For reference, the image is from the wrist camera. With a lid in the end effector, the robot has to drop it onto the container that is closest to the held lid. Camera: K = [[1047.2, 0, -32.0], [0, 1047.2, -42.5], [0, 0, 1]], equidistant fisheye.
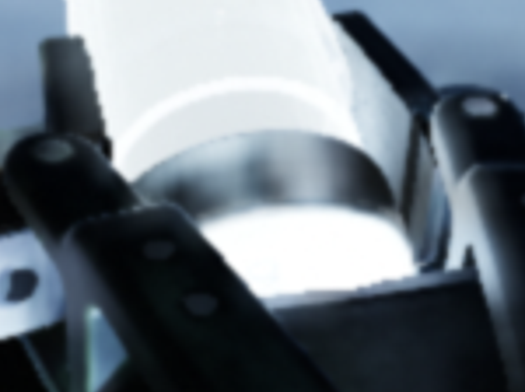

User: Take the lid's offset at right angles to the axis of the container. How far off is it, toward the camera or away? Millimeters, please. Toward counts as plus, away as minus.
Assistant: -6.5 mm
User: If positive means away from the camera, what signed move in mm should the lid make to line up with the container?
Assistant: -6.5 mm
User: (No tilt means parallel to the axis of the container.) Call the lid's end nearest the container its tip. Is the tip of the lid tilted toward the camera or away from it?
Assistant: toward
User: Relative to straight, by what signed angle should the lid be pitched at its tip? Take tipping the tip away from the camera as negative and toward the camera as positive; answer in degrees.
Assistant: -6°
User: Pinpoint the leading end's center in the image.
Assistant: (243, 232)
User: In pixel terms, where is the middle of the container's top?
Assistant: (232, 181)
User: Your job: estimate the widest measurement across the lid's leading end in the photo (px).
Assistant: 305
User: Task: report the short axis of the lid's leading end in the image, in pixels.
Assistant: 178
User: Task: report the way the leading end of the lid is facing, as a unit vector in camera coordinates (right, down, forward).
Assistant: [-0.01, -0.60, 0.80]
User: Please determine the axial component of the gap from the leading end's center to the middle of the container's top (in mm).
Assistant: 4.2
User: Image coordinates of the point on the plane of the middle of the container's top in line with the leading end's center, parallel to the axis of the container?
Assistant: (238, 212)
